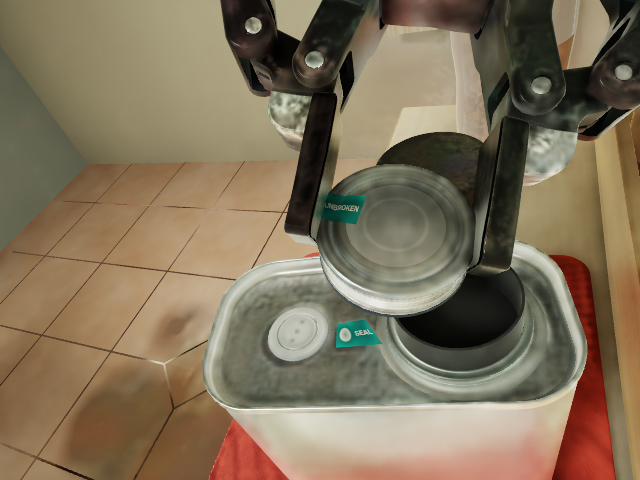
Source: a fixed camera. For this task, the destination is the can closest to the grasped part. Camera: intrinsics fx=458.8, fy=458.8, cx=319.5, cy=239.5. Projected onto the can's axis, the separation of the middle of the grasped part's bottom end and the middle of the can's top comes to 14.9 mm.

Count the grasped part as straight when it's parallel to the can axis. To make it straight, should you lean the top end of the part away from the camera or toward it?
away

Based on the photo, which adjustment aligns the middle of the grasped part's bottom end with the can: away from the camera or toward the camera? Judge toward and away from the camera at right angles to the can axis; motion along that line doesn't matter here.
toward

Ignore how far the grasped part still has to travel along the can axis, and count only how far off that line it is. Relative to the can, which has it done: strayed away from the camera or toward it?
away

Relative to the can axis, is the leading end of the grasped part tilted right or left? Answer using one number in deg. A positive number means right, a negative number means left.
-10

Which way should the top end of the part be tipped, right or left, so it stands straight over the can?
It should be tipped left.
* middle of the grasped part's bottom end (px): (392, 248)
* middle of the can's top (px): (454, 293)
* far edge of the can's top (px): (444, 246)
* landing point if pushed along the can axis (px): (399, 280)
